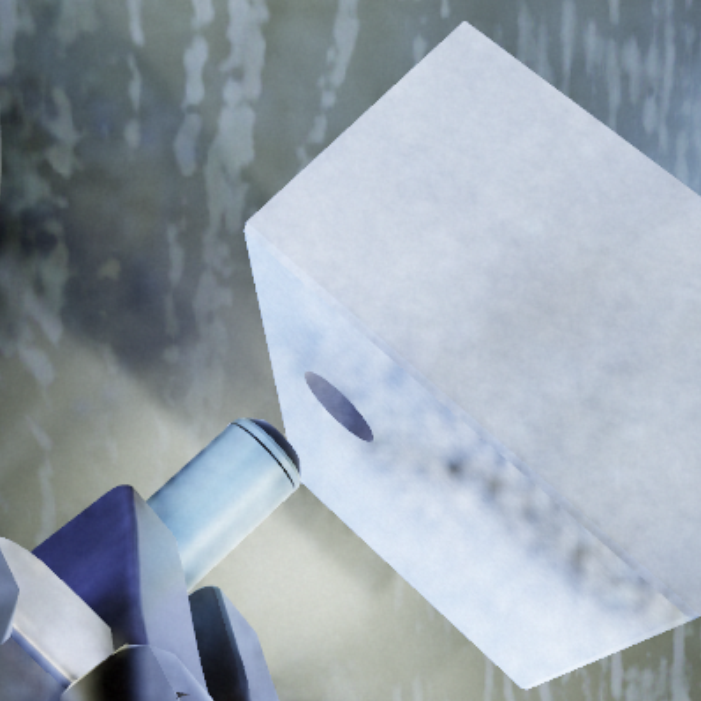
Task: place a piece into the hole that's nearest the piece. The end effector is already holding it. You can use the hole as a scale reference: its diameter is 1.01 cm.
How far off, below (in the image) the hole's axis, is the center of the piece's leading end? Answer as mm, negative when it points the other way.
-2
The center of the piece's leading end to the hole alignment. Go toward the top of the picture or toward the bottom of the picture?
Down
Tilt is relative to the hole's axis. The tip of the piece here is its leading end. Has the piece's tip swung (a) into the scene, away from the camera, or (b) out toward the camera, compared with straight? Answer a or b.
a
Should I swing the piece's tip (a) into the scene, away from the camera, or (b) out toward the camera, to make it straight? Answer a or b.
b
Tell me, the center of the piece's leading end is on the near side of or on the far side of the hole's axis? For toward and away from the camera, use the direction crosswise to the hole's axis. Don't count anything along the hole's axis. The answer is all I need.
Near side
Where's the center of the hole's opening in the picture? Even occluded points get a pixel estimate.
(338, 406)
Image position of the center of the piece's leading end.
(282, 439)
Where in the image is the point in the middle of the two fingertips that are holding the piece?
(103, 622)
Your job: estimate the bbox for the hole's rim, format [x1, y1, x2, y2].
[304, 371, 373, 441]
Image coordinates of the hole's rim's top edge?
(304, 372)
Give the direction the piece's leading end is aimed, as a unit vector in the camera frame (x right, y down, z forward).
[0.71, -0.67, 0.21]
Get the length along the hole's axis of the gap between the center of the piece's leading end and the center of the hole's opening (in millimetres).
7 mm
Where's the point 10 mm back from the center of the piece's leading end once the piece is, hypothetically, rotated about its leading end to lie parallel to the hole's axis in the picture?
(210, 509)
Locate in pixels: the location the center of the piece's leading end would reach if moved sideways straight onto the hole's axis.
(288, 456)
